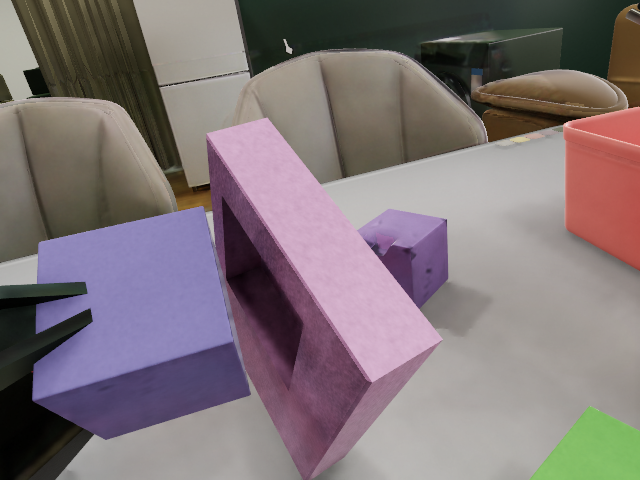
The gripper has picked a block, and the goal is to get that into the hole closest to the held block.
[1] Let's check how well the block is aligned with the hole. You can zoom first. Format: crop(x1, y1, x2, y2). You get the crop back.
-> crop(40, 80, 430, 470)
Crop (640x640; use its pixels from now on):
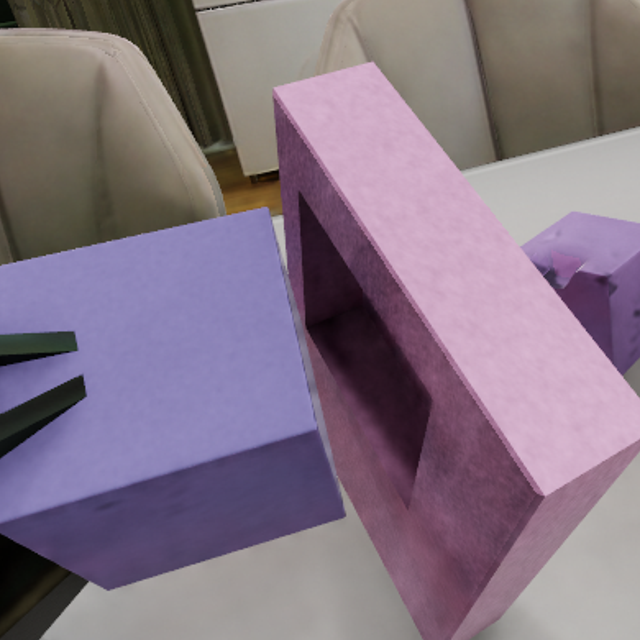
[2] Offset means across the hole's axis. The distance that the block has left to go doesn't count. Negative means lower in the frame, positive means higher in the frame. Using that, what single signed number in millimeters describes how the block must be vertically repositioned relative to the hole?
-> -2.4 mm
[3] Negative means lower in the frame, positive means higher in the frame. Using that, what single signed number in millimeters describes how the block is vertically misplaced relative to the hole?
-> +2.4 mm
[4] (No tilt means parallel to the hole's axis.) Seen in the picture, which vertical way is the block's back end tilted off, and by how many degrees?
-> Up, 9°
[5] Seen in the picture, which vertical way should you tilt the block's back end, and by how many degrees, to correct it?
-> Down, 9°
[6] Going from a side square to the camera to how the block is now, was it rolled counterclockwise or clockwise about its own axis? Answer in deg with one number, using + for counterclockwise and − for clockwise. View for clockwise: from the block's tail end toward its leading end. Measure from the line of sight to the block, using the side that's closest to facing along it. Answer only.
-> 27
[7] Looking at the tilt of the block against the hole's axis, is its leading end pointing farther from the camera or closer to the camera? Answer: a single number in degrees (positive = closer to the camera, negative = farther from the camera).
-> 12
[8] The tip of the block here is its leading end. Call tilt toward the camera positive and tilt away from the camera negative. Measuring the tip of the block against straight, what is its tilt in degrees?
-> +12°
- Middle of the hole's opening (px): (355, 356)
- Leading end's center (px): (308, 367)
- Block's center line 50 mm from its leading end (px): (97, 423)
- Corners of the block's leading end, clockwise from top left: (267, 200), (302, 325), (346, 517), (319, 432)
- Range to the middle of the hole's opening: 18.7 cm
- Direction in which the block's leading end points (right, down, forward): [0.95, -0.23, 0.20]
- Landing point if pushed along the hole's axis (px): (350, 348)
